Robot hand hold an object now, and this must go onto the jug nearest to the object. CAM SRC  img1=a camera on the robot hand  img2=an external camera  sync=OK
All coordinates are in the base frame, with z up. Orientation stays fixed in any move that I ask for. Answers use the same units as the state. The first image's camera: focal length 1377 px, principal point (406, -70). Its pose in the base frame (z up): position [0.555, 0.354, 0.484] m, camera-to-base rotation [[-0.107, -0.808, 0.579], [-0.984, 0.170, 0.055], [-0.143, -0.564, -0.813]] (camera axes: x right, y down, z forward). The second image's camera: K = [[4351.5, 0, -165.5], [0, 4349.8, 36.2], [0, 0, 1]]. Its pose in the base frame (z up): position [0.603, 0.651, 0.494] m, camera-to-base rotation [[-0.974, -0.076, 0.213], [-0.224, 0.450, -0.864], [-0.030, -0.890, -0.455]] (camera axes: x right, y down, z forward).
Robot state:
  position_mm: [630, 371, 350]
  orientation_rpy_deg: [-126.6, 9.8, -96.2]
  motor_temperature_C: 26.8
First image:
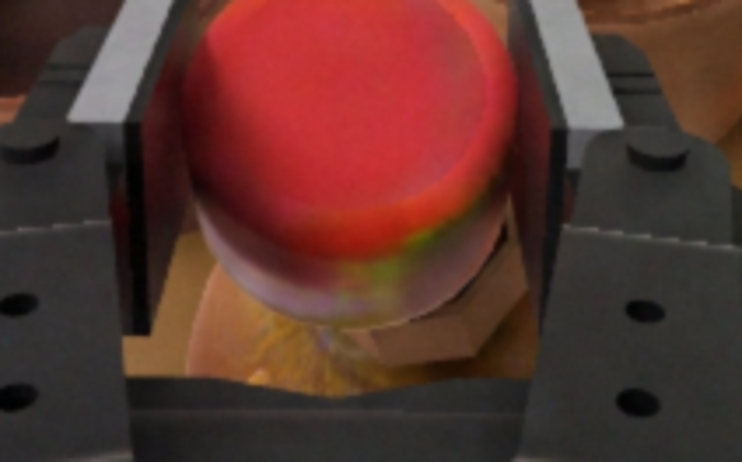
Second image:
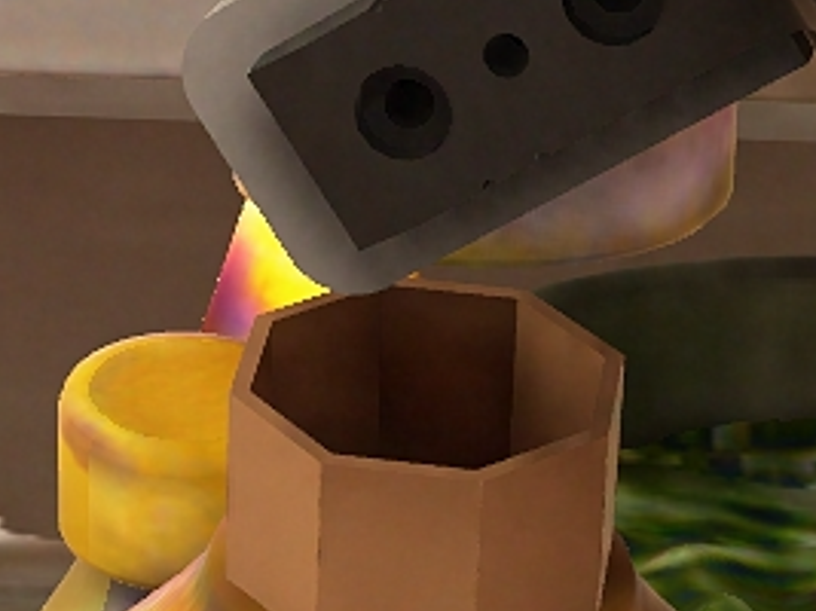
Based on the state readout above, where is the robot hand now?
[630, 371, 350]
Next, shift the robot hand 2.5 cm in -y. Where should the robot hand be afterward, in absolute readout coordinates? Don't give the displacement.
[630, 346, 350]
